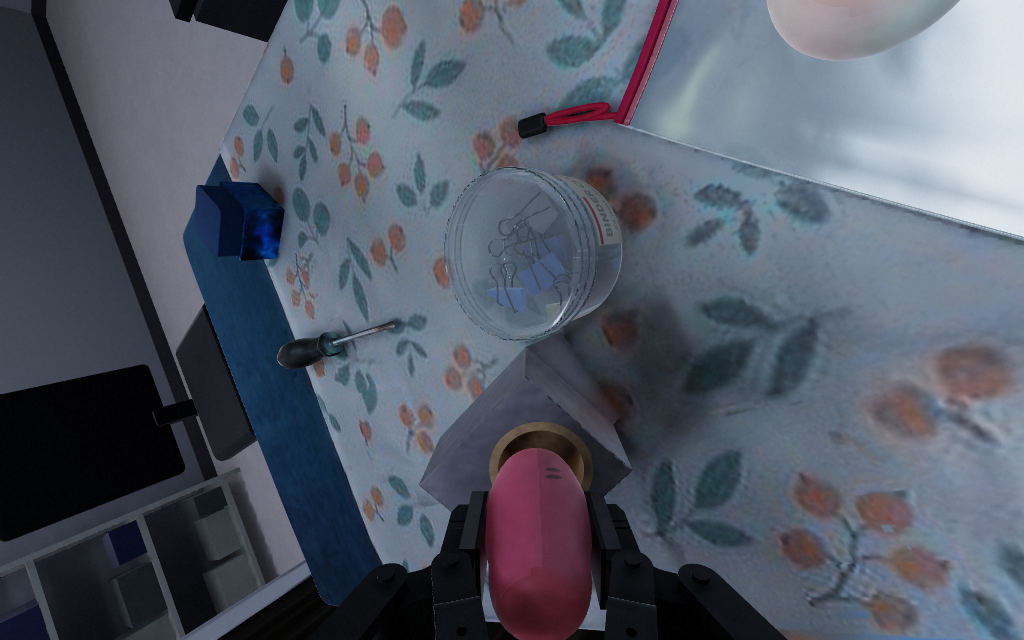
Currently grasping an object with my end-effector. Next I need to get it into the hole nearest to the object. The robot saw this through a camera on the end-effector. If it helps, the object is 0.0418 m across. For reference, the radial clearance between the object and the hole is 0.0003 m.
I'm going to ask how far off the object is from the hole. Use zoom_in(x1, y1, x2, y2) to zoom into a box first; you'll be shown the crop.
zoom_in(370, 290, 720, 640)
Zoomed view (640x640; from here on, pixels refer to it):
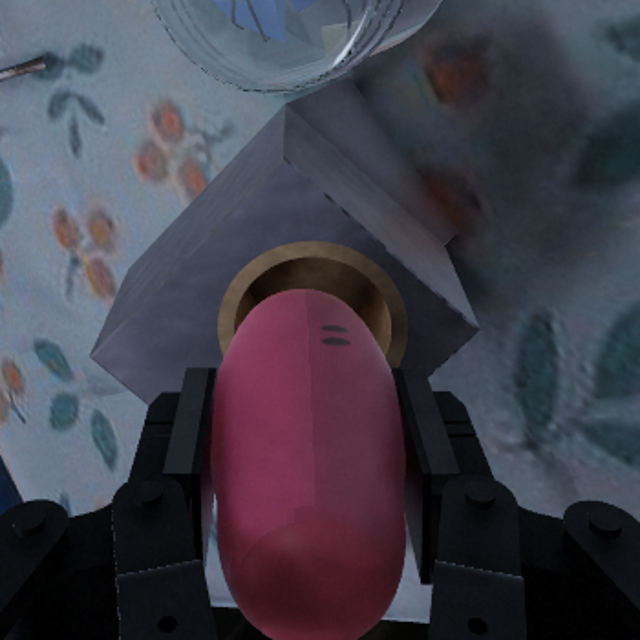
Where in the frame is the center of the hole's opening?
(312, 329)
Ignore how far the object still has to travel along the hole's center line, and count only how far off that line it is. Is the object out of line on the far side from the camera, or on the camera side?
On the camera side, 4 mm.
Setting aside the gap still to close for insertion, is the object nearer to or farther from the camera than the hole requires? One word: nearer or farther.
nearer
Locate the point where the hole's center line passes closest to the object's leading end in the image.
(314, 364)
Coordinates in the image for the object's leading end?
(302, 349)
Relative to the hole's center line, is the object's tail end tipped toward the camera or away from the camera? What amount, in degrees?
0°
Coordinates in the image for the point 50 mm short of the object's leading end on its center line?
(309, 498)
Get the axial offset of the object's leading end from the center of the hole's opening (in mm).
16 mm
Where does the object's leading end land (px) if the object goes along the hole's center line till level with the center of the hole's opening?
(301, 315)
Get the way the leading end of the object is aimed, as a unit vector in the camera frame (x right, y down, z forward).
[0.03, -0.20, 0.98]
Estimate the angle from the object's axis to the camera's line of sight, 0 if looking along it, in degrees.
32°
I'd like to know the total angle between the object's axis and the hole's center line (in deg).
1°
